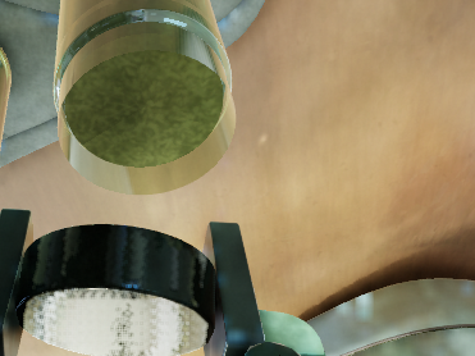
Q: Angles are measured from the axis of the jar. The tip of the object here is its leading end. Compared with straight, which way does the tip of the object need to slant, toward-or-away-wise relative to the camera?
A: Away from the camera
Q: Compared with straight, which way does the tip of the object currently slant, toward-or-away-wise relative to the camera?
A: Toward the camera
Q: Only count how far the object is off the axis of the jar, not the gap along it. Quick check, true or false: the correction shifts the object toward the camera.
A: True
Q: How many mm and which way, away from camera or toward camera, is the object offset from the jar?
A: 23.4 mm away from the camera.
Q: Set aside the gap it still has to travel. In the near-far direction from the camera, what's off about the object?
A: It's too far from the camera.
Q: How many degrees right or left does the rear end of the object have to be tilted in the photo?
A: 8° right.
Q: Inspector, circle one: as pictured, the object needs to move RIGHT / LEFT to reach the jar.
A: Right
